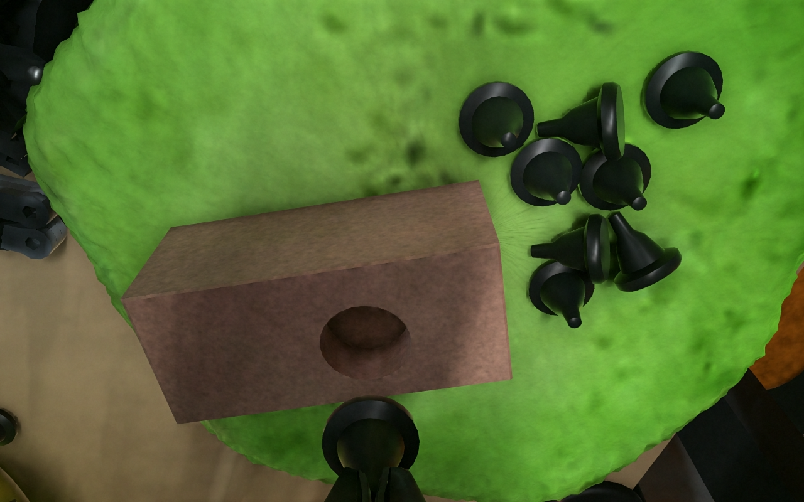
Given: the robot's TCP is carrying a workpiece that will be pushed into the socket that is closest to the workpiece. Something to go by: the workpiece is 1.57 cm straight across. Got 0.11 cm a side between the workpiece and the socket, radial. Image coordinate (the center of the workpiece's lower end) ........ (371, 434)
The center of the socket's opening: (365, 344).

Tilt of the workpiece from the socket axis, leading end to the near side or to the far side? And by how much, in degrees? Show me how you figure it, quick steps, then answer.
If it were straight, the workpiece would be seen about 45° from end-on
It's seen about 32° from end-on
Its back end leans 45 - 32 = 13° to the near side, so its leading end points to the far side
=> Far side, 13°
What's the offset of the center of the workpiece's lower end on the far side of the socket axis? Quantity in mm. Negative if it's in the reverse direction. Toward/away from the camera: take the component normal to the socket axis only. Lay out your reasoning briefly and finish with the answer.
Leading end at (371, 434), socket at (365, 344)
Gap along the axis ≈ 22.2 mm
Pushed straight in, it lands at (374, 351)
Its miss has a component of 6.8 px to the far side
Scale that way ≈ 4.08 px/mm
Offset = 6.8 / 4.08 = 1.7 mm
=> 1.7
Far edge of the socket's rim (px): (364, 379)
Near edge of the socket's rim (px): (367, 305)
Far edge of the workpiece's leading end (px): (369, 476)
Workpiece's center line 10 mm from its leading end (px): (370, 471)
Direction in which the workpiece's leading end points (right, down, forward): [-0.03, -0.27, 0.96]
